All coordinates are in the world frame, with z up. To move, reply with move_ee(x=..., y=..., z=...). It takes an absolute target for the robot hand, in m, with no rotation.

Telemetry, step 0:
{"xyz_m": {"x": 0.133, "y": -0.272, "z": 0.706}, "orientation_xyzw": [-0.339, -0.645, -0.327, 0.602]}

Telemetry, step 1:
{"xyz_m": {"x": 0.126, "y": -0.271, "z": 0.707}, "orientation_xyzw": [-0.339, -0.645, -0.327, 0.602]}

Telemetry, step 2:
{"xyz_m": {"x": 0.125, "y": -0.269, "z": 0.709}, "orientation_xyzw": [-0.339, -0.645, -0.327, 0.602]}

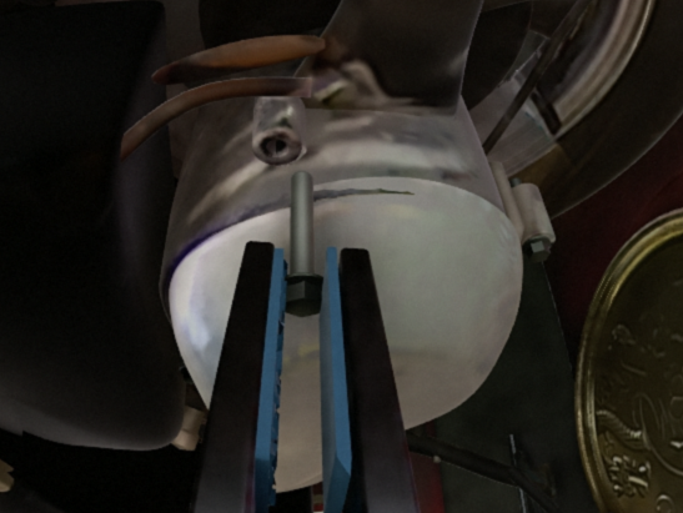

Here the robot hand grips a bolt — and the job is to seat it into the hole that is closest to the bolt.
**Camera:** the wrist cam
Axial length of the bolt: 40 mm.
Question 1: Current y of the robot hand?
-0.269
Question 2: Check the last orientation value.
[-0.339, -0.645, -0.327, 0.602]
